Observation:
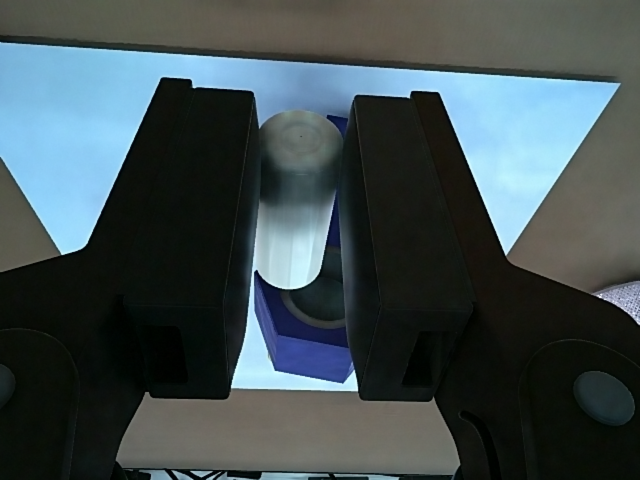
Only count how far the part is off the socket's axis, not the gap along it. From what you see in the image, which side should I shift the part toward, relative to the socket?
The right
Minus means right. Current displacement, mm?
10 mm
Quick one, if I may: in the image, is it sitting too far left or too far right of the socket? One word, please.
left
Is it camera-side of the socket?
Yes.
